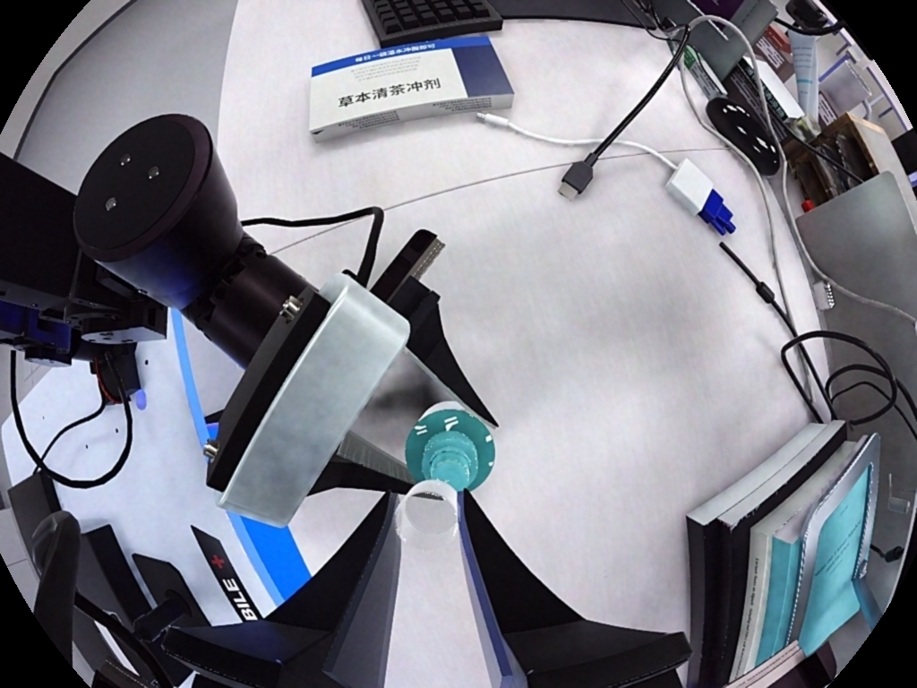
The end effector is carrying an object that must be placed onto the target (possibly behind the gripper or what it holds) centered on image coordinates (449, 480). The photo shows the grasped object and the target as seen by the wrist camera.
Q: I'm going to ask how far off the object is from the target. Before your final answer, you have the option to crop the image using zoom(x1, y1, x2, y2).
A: zoom(340, 420, 500, 580)
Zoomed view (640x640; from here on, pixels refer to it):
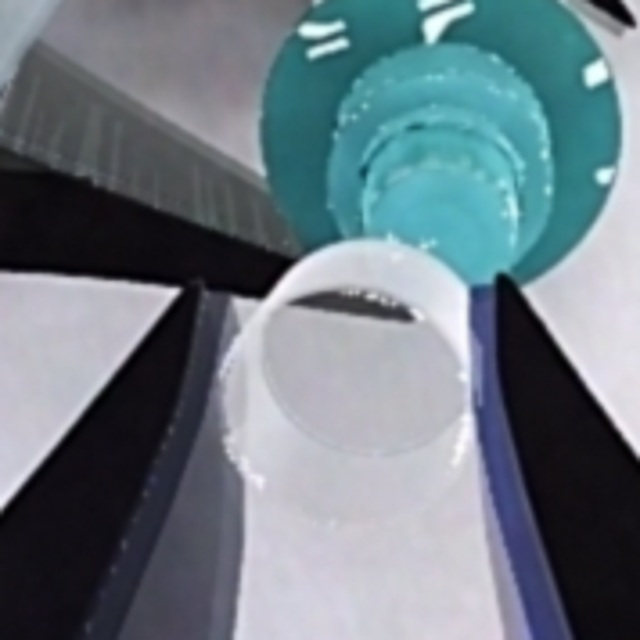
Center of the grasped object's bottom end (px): (372,348)
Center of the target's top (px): (439,242)
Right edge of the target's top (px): (517,250)
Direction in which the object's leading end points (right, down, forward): [0.01, 0.28, 0.96]
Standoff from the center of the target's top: 7 mm
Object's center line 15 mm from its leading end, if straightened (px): (361,415)
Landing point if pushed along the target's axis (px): (376,321)
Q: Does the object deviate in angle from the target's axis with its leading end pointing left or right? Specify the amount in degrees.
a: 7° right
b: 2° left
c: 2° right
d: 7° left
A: c
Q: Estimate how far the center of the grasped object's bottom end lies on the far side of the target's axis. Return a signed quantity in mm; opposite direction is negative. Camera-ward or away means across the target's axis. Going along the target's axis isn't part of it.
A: +9
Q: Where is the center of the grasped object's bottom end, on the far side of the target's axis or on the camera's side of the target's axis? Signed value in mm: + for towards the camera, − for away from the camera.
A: -9
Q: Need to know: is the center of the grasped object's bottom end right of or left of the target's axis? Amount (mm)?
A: 5 mm left
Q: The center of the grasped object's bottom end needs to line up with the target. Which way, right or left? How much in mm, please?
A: 5 mm right
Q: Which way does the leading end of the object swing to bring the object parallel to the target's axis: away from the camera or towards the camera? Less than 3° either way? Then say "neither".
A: Towards
